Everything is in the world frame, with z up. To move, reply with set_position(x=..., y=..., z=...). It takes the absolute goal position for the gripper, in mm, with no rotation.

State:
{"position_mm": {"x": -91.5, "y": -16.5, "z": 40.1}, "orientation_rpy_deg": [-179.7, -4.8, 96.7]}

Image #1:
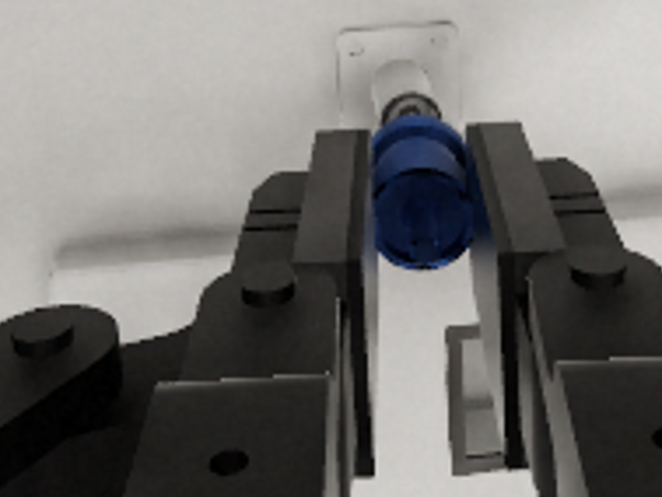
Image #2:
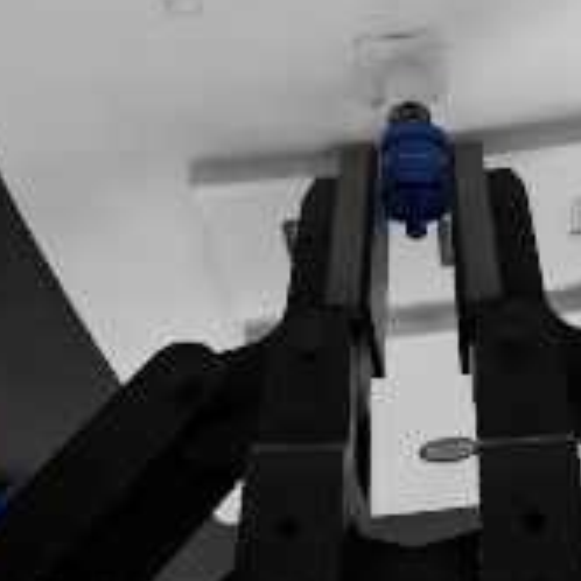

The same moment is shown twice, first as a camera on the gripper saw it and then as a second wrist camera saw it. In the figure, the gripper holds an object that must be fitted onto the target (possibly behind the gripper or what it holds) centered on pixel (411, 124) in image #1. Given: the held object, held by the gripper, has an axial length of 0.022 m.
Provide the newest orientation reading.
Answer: [-179.7, -4.8, 96.7]
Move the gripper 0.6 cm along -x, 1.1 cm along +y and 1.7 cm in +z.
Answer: set_position(x=-97.5, y=-5.5, z=57.1)
